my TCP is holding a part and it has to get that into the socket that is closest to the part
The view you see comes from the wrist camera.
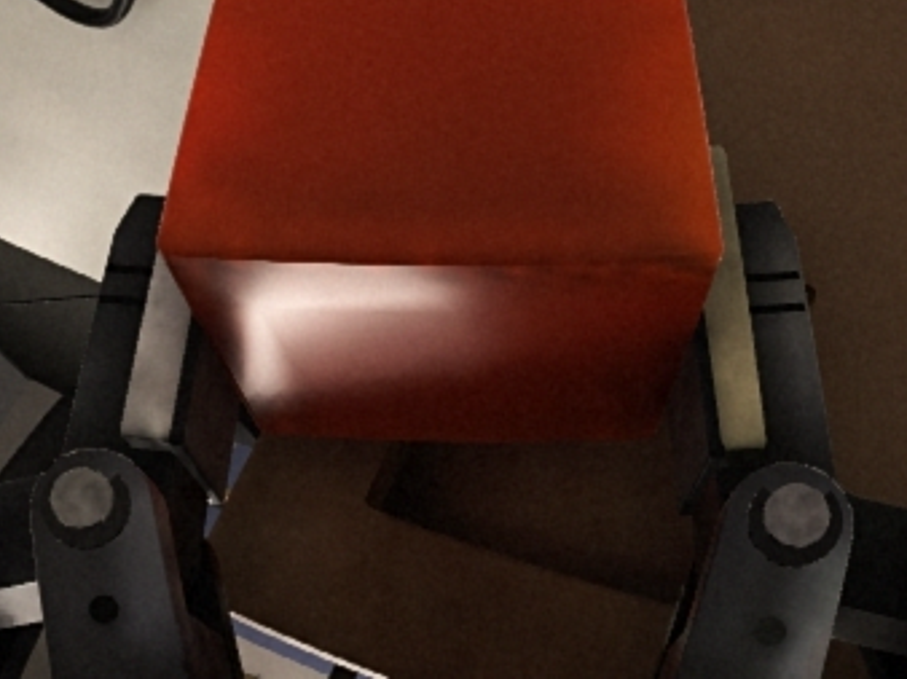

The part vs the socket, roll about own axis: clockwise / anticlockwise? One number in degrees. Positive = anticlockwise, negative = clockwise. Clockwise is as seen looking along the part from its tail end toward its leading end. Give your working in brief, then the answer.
Across its leading end, its midline runs from (280, 266) to (642, 268)
Matched to the socket, that would run from (297, 216) to (636, 323)
So it's rolled about 20° anticlockwise
Answer: +20

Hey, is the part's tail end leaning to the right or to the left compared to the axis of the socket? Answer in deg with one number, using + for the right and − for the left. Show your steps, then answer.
Leading end at (460, 271)
30 mm back along its center line: (451, 146)
If it were straight, that would be at (451, 153)
The difference has a component of 0.5 px to the left
At about 8.91 px/mm, that's 0.5 / 8.91 = 0.1 mm
Its tail end leans asin(0.1 / 30) = 0° that way
Answer: 0

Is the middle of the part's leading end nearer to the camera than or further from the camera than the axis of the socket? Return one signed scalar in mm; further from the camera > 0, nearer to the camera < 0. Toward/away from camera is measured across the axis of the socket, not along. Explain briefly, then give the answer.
Leading end at (460, 271), socket at (606, 398)
Gap along the axis ≈ 16.8 mm
Pushed straight in, it lands at (464, 319)
Its miss has a component of 70.5 px further from the camera
Scale that way ≈ 6.23 px/mm
Offset = 70.5 / 6.23 = 11.3 mm
Answer: +11.3

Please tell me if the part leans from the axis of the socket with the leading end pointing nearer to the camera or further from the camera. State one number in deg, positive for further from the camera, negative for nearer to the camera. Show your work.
If it were straight, the part would be seen about 26° from end-on
It's seen about 28° from end-on
Its tail end leans 28 - 26 = 2° further from the camera, so its leading end points nearer to the camera
Answer: -2

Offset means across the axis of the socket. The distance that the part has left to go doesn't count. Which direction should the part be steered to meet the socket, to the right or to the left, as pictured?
It should be steered to the right.
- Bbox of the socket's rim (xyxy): [362, 199, 817, 620]
